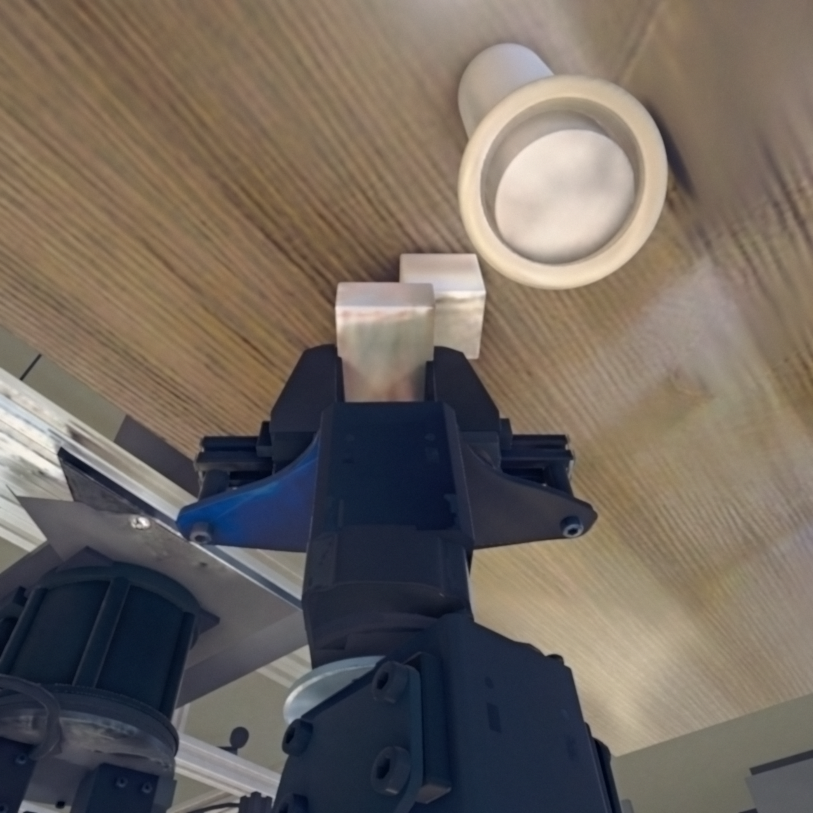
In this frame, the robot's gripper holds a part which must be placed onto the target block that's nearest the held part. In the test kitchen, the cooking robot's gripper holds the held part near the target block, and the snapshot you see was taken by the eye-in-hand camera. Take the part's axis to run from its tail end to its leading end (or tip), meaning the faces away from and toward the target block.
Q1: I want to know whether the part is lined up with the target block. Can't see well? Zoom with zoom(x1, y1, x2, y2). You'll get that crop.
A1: zoom(210, 170, 530, 490)
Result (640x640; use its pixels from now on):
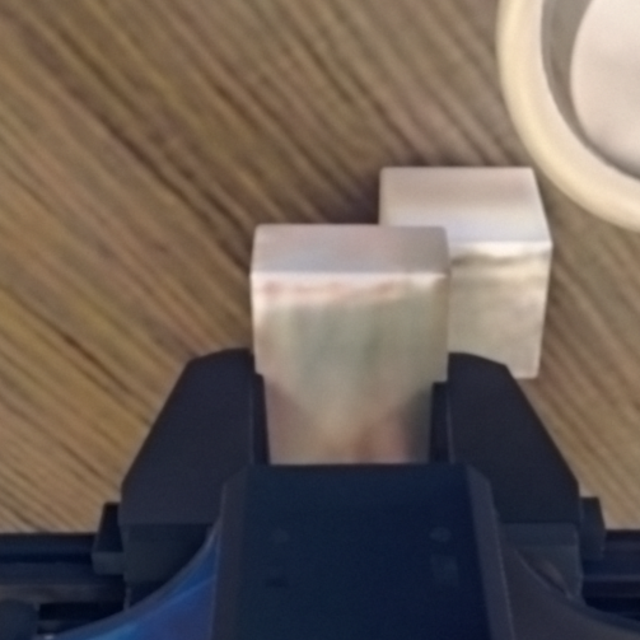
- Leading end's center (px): (351,384)
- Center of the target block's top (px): (464,314)
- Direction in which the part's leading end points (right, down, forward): [-0.03, -0.63, 0.78]
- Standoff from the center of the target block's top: 17.9 mm
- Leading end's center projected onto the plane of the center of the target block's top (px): (350,325)
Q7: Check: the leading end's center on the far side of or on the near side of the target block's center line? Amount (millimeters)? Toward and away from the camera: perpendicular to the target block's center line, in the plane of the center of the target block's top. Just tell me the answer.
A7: 0.5 mm to the far side
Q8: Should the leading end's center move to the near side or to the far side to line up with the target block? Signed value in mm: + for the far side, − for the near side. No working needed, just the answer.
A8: -0.5
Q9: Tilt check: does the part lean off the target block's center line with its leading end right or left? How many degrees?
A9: 0°
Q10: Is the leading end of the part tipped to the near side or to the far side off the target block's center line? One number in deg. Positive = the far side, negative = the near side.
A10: 0
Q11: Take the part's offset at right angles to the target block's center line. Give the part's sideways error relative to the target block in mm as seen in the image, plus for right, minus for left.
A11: -20.1 mm
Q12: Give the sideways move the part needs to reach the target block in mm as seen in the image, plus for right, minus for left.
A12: +20.1 mm
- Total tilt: 0°
